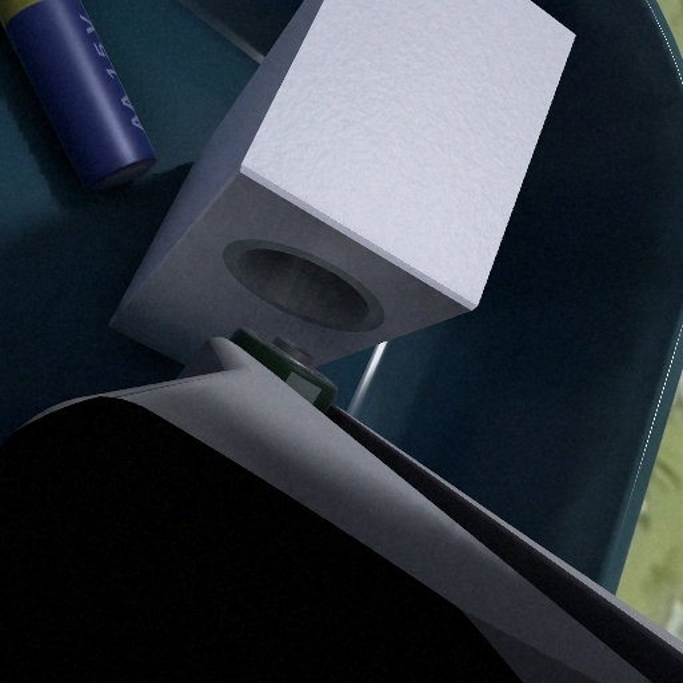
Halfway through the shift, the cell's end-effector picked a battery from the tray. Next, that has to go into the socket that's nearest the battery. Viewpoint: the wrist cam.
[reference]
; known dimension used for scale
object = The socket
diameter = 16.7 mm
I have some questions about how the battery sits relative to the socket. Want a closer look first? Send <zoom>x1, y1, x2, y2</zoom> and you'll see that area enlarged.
<zoom>130, 100, 460, 430</zoom>
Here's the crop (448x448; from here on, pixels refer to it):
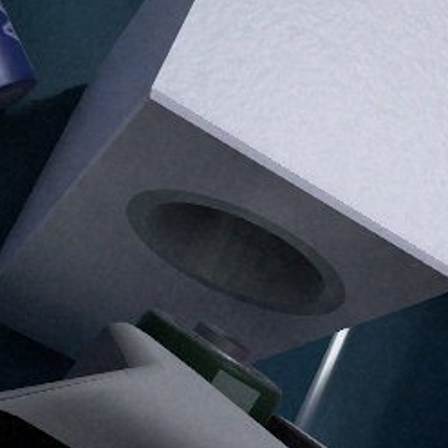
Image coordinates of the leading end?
(226, 334)
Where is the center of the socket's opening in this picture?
(235, 256)
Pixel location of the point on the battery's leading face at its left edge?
(163, 293)
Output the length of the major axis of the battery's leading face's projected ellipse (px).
149 px
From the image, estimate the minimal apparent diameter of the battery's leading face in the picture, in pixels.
6 px
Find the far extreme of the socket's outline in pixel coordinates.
(222, 287)
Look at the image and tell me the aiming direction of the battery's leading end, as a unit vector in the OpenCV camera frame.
[0.54, -0.84, -0.01]
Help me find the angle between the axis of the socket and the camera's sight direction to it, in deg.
69°
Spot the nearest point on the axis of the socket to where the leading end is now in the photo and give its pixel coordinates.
(205, 323)
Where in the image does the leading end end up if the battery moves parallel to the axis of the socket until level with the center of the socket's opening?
(256, 267)
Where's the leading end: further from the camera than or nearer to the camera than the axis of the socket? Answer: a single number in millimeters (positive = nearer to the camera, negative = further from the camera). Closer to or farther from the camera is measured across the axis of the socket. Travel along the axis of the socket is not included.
0
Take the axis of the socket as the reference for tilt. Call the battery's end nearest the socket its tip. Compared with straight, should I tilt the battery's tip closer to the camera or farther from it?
Farther from the camera.
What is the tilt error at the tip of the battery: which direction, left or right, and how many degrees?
Right, 9°
